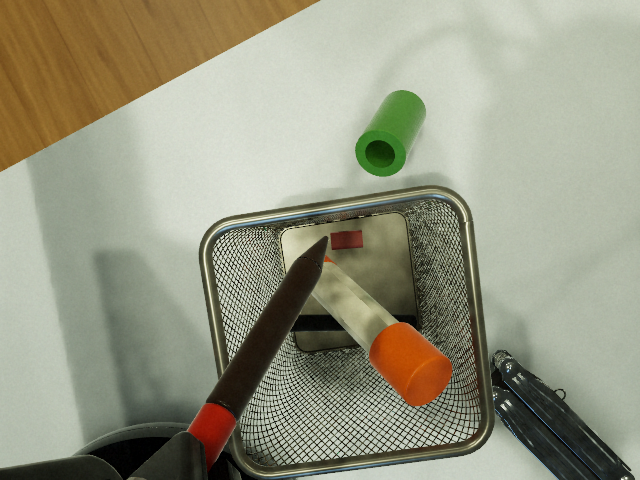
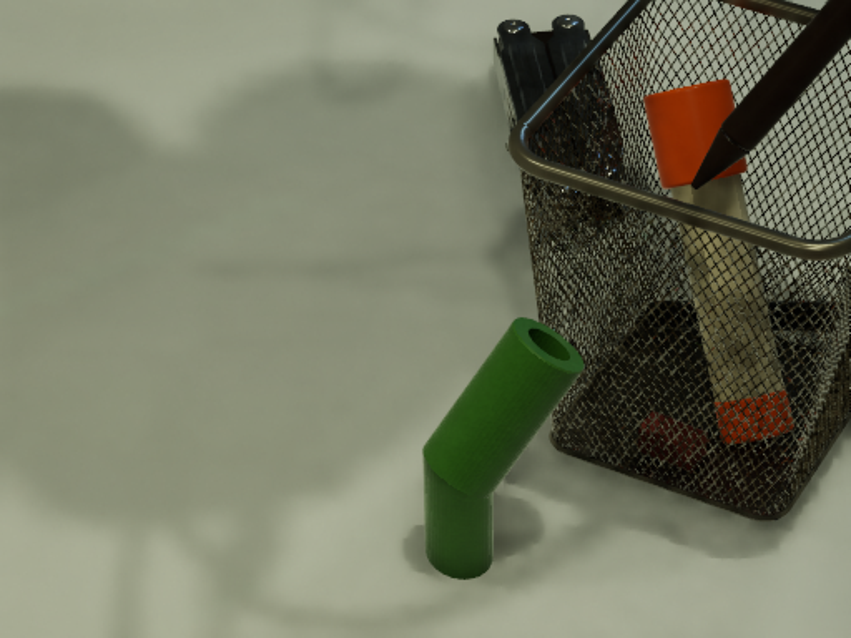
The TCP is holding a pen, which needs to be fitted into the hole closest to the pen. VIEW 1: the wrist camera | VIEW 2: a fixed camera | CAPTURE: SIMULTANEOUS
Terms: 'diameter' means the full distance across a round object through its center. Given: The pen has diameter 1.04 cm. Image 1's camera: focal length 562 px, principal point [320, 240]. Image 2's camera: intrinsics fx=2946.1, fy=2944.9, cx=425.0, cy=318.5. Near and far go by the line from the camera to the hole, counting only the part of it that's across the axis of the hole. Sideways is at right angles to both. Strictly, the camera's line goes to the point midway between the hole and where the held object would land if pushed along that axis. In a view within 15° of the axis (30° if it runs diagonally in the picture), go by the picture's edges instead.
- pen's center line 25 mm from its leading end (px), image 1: [297, 285]
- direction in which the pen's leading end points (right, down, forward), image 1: [0.38, -0.63, 0.68]
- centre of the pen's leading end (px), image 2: [693, 187]
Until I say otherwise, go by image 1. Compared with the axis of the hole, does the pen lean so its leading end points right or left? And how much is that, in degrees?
1.0 deg right
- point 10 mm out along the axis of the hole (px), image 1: [373, 165]
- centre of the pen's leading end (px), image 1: [326, 237]
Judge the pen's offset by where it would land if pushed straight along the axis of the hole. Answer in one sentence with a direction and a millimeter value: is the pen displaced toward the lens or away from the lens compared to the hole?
It is displaced 6.5 mm away from the lens.
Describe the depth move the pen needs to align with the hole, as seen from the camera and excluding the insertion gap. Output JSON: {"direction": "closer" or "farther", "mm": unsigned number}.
{"direction": "closer", "mm": 6.5}
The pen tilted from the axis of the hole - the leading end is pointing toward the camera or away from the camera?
toward
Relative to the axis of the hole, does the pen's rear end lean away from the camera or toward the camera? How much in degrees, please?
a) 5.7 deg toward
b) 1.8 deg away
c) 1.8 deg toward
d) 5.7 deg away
d
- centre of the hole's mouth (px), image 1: [379, 154]
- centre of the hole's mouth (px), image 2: [549, 344]
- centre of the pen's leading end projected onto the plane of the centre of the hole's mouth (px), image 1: [368, 163]
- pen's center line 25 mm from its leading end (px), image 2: [757, 113]
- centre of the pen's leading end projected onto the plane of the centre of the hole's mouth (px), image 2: [570, 355]
